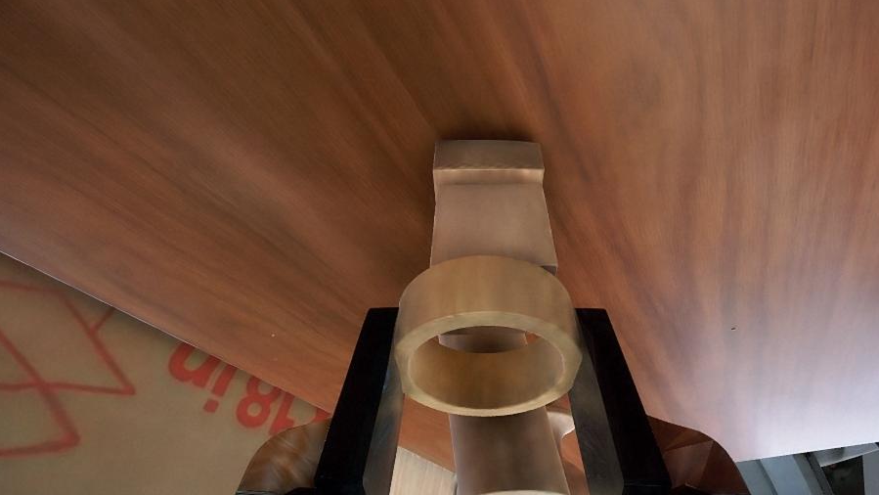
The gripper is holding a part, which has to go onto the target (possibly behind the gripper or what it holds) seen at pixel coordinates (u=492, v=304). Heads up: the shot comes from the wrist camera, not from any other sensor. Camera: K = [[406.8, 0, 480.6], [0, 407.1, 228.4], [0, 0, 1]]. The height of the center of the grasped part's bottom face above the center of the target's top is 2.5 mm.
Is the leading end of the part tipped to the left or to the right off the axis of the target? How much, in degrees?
0°
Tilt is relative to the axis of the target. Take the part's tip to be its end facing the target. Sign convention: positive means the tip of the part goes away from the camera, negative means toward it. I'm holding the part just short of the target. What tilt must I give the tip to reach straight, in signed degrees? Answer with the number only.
-4
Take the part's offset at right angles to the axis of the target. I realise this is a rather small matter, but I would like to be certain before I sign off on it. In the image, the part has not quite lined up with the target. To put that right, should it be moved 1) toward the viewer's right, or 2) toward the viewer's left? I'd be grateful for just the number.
1
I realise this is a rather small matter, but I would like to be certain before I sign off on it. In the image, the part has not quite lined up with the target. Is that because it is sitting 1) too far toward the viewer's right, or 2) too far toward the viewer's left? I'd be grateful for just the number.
2
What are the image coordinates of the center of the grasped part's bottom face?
x=485, y=313
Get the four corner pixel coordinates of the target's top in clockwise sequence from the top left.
x=427, y=267, x=559, y=265, x=545, y=334, x=438, y=336
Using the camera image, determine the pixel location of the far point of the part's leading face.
x=487, y=360
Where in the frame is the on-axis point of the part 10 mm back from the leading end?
x=485, y=351
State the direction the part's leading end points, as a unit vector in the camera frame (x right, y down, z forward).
[-0.01, -0.66, 0.76]
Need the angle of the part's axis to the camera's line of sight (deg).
53
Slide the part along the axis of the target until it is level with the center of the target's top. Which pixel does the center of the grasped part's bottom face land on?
x=484, y=305
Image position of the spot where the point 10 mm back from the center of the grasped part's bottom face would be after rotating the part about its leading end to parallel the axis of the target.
x=486, y=352
